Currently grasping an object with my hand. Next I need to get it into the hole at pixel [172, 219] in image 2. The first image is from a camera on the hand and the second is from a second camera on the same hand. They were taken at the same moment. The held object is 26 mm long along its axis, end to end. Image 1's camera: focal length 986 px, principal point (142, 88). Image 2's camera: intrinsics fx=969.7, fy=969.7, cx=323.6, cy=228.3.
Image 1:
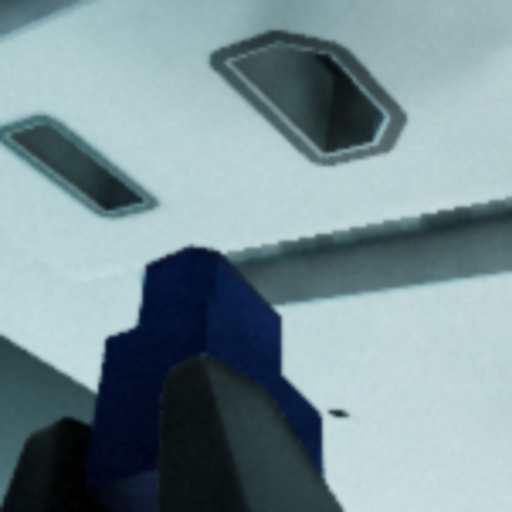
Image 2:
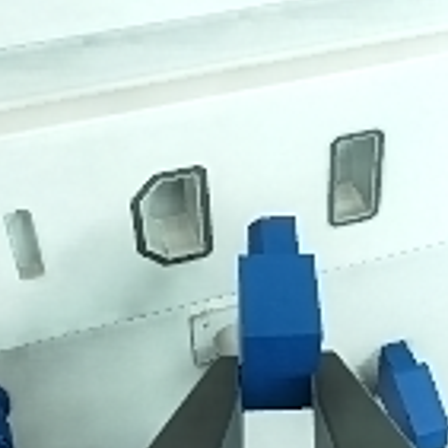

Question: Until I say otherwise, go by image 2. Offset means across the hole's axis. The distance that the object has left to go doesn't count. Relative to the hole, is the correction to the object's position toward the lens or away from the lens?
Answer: Away from the lens

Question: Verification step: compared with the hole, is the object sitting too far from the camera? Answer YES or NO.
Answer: NO

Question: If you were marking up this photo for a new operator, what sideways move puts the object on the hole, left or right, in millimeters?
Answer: Left, 14 mm

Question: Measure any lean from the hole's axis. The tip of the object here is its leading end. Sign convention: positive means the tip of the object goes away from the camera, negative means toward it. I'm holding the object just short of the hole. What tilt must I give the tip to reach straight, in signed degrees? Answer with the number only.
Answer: 3

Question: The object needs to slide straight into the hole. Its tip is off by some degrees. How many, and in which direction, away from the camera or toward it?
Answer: 3 degrees, toward the camera.

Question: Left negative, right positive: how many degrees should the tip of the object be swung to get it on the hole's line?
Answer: -15°

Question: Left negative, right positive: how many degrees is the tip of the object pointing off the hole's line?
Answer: 15°

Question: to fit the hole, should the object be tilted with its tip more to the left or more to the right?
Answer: left
